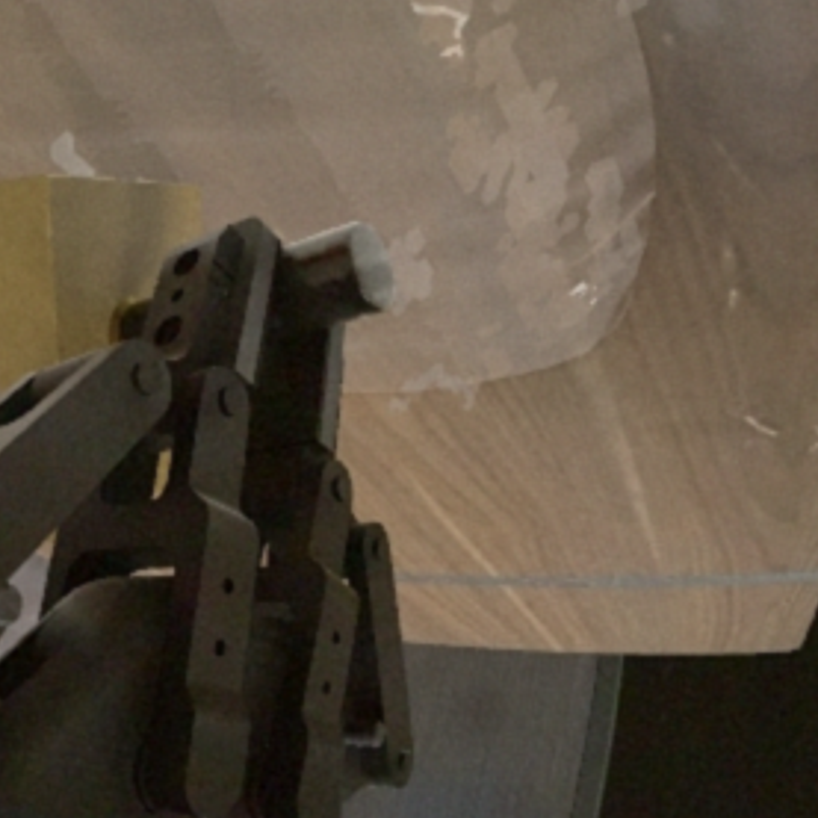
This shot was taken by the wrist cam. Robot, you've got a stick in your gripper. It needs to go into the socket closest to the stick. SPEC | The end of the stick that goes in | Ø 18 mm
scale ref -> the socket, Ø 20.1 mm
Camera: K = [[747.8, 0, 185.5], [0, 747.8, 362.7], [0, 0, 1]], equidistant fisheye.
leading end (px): [144, 339]
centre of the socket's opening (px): [131, 338]
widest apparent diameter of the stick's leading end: 76 px
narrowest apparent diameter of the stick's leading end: 50 px
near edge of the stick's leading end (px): [118, 340]
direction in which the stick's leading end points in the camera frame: [-0.74, 0.21, 0.63]
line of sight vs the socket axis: 57°
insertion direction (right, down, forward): [-0.88, -0.04, 0.48]
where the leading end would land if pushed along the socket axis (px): [130, 338]
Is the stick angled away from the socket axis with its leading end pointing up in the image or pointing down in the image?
down
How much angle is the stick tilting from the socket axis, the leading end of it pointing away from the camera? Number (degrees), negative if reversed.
12
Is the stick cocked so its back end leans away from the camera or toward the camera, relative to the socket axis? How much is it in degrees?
toward, 12°
